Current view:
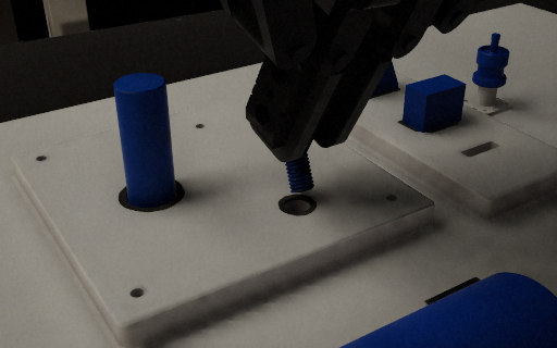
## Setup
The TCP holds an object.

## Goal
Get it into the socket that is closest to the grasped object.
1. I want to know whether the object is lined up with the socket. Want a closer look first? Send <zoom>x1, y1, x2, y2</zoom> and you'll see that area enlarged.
<zoom>250, 140, 360, 250</zoom>
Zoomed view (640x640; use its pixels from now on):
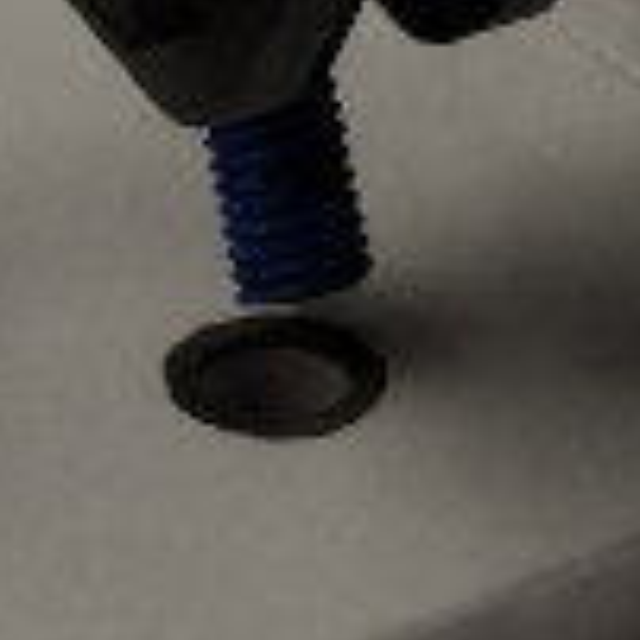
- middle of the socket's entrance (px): (274, 375)
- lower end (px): (304, 286)
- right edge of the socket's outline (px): (354, 376)
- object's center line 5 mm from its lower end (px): (287, 201)
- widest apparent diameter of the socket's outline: 157 px
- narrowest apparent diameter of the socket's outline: 85 px
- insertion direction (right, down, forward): [0.00, 0.87, 0.50]
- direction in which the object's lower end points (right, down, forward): [0.20, 0.96, 0.17]
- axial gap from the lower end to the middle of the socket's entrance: 3.4 mm
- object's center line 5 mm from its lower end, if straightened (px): (305, 210)
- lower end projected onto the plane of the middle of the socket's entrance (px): (303, 338)
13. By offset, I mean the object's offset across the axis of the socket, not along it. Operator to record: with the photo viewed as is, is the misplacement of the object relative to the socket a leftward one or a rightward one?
Rightward
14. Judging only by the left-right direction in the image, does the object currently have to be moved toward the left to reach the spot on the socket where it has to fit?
Yes
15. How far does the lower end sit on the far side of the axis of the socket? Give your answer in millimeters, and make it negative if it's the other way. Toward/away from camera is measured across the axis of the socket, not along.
3.9
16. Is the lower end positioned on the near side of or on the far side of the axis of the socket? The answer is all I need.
far side
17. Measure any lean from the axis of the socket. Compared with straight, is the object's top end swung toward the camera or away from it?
The top end is swung away from the camera.
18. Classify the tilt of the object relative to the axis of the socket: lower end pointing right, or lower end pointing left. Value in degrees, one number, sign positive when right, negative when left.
12
